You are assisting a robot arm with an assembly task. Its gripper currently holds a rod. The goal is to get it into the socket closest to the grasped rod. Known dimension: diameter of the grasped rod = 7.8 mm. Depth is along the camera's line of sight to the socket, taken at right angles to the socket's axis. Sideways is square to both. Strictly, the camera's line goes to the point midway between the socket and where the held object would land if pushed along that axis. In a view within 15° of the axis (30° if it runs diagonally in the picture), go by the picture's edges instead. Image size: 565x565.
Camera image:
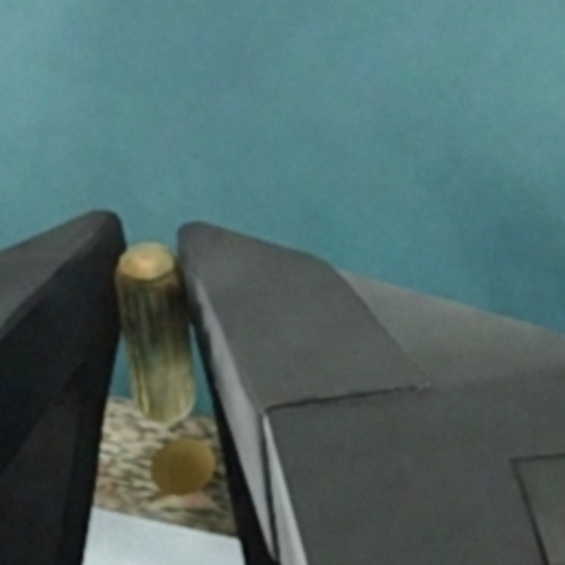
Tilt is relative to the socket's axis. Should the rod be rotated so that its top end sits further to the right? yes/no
no
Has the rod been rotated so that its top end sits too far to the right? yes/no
yes
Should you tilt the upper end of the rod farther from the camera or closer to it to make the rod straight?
closer
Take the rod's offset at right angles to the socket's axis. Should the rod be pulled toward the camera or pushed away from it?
pulled
